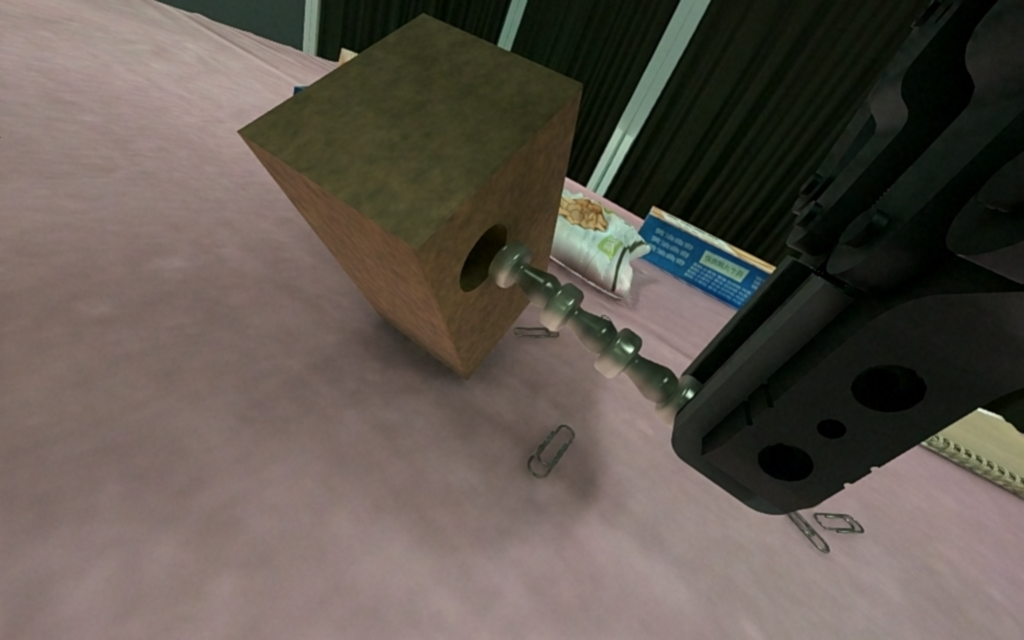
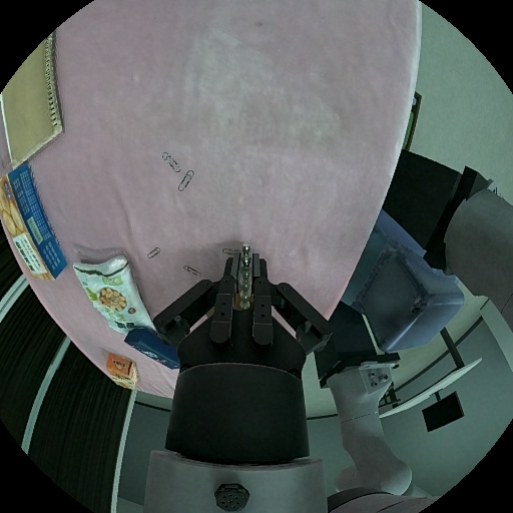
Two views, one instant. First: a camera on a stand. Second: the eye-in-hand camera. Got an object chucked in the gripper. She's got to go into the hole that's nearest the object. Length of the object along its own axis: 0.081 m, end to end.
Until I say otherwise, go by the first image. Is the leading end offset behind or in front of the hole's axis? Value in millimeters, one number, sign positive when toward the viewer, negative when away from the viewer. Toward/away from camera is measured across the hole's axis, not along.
-4.8
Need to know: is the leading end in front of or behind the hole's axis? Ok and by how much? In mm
behind, 4.8 mm
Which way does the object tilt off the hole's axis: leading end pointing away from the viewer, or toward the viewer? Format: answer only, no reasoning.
toward
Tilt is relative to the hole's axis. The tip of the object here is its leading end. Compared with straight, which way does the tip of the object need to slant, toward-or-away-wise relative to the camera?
Away from the camera
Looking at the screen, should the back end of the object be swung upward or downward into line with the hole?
upward
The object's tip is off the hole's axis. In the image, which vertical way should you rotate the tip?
Down
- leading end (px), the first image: [502, 257]
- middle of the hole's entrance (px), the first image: [484, 259]
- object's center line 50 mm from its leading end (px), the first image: [678, 393]
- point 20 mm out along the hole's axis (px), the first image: [556, 304]
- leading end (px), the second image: [244, 306]
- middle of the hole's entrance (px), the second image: [249, 307]
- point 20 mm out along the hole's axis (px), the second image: [249, 295]
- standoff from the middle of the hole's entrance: 1.8 mm
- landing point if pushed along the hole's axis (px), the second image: [244, 307]
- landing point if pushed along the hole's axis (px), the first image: [496, 254]
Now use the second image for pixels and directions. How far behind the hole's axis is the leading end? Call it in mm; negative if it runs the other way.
-0.1
